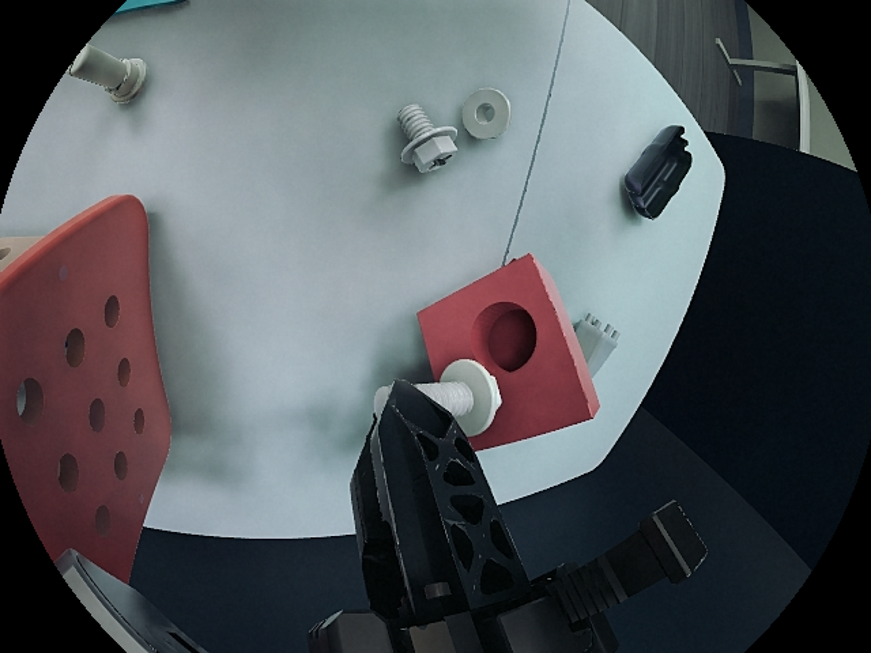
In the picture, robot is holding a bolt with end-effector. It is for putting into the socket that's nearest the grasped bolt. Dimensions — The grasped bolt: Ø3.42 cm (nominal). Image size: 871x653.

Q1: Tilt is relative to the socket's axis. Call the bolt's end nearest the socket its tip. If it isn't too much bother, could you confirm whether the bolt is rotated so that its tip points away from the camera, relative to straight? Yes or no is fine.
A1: No

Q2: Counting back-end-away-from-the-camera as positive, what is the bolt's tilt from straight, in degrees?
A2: 14.7 degrees

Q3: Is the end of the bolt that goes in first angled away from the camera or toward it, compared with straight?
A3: toward

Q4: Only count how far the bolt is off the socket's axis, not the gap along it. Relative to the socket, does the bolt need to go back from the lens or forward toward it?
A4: Forward toward the lens, 4 mm.

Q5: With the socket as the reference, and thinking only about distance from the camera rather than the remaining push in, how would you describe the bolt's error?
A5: Further from the camera than the target

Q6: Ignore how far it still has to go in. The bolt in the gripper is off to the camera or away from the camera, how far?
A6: Away from the camera, 4 mm.

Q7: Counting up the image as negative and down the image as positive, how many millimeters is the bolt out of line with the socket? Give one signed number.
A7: +28 mm

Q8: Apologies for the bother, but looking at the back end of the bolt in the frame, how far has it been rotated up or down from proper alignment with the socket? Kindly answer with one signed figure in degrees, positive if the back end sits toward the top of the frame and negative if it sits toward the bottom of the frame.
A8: -2.2°
